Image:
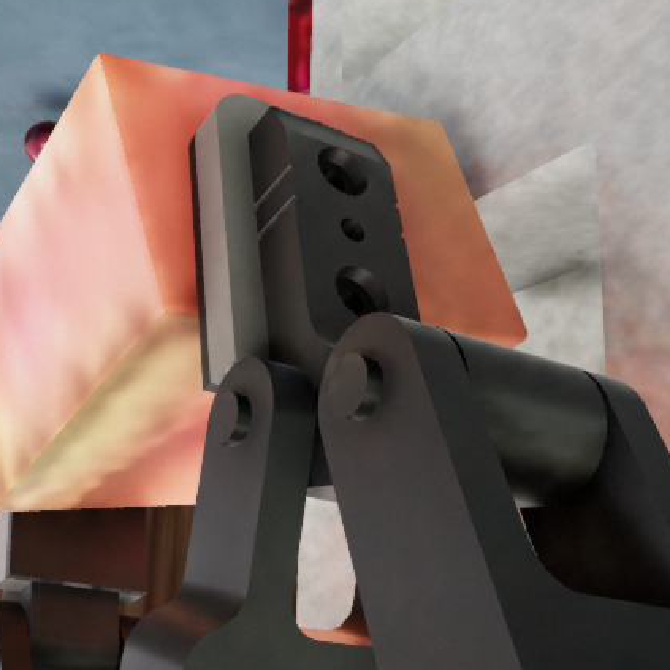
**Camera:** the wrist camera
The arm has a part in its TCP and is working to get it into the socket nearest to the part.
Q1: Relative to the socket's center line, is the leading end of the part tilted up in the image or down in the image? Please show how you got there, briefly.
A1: Leading end at (364, 326)
50 mm back along its center line: (82, 314)
If it were straight, that would be at (67, 268)
The difference has a component of 40.9 px down in the image
At about 7.24 px/mm, that's 40.9 / 7.24 = 5.6 mm
Its rear end leans asin(5.6 / 50) = 6° that way, so its leading end points up in the image
=> up

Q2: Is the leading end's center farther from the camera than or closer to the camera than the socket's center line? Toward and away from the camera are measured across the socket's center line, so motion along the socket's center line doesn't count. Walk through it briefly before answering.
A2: Leading end at (364, 326), socket at (446, 340)
Gap along the axis ≈ 6.4 mm
Pushed straight in, it lands at (397, 333)
Its miss has a component of 49.3 px farther from the camera
Scale that way ≈ 3.79 px/mm
Offset = 49.3 / 3.79 = 13.0 mm
=> farther

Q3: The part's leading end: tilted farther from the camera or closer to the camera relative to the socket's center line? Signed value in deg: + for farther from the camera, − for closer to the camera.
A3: +9

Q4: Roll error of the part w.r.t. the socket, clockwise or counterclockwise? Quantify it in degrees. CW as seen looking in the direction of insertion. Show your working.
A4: Across its leading end, its midline runs from (330, 232) to (401, 430)
Matched to the socket, that would run from (351, 217) to (378, 440)
So it's rolled about 17° counterclockwise
=> 17° counterclockwise

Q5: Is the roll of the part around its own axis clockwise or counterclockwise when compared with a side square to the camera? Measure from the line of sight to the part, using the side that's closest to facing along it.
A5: counterclockwise
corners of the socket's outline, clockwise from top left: (338, 271), (594, 138), (609, 445), (334, 492)
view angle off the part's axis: 49°
